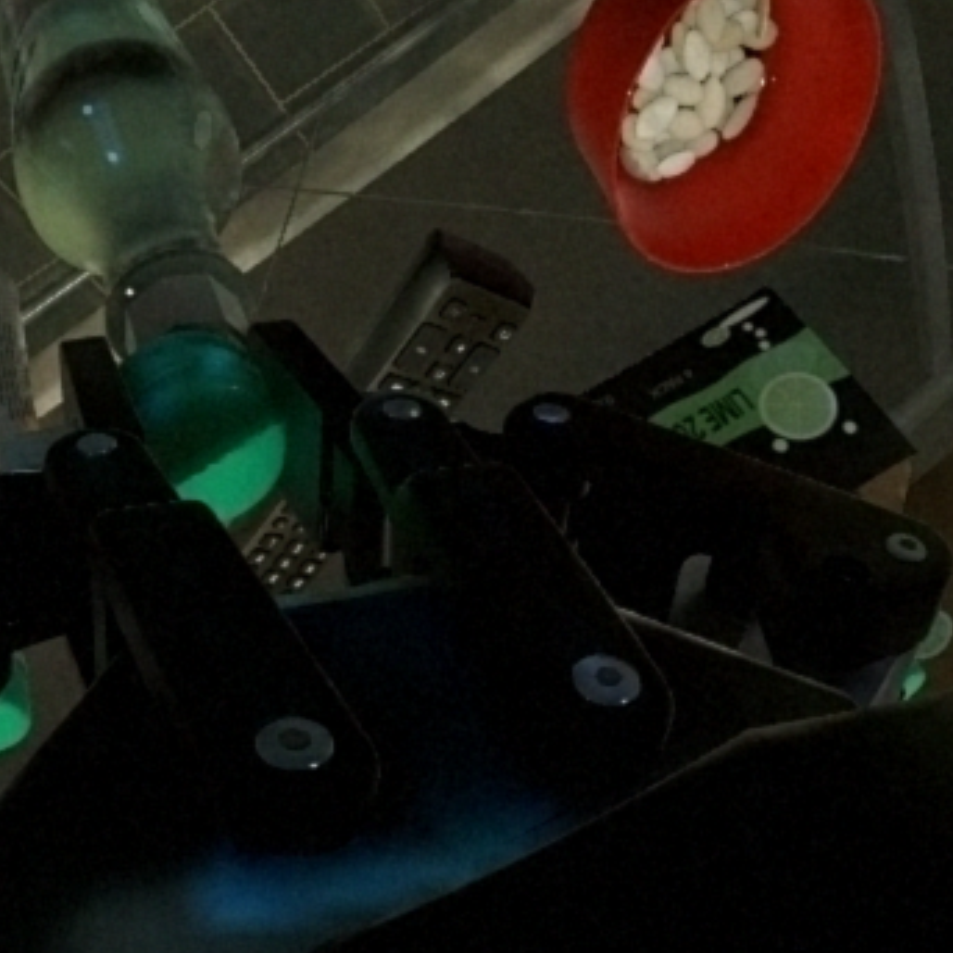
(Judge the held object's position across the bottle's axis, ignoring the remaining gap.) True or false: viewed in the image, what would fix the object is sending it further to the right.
True
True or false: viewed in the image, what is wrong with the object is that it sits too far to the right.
False
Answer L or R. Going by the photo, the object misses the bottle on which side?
L
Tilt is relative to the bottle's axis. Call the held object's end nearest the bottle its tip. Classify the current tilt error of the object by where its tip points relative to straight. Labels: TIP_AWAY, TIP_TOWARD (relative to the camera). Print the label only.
TIP_AWAY
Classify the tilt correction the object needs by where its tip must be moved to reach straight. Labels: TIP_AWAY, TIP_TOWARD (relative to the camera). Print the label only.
TIP_TOWARD
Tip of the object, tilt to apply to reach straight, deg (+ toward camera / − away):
12.3°
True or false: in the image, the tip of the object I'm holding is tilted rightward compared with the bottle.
False
